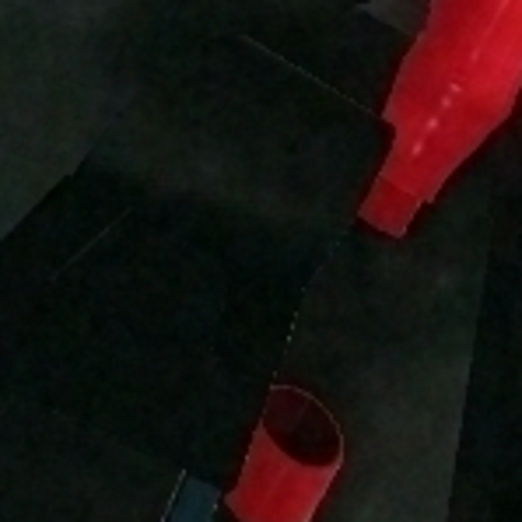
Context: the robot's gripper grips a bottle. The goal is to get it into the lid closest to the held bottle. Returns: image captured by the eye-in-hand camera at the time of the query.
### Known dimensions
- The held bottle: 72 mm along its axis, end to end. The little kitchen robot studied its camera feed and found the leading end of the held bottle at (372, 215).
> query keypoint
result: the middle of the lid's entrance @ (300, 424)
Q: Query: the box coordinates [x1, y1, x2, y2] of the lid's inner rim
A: [261, 389, 338, 464]
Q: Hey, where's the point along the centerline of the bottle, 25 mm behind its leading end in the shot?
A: (433, 113)
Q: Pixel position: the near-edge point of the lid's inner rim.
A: (286, 452)
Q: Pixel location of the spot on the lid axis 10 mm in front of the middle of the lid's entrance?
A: (330, 374)
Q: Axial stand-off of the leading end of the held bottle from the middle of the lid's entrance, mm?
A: 38.1 mm
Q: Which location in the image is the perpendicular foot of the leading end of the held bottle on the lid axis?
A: (407, 243)
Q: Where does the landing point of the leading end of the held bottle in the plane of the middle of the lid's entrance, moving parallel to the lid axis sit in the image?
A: (267, 387)
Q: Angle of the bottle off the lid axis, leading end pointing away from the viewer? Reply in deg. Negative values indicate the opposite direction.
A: -1
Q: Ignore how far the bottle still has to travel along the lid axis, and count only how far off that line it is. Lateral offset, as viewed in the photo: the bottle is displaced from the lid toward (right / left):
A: Left
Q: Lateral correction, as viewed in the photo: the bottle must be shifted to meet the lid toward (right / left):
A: Right
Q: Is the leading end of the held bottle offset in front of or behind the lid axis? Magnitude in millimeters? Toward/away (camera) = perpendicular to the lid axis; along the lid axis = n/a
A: Behind, 2.9 mm
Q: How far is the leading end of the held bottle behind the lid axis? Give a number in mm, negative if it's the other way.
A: +2.9
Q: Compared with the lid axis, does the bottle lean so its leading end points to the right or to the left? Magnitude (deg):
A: Right, 1 deg
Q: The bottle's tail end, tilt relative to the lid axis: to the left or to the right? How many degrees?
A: Left, 1 deg
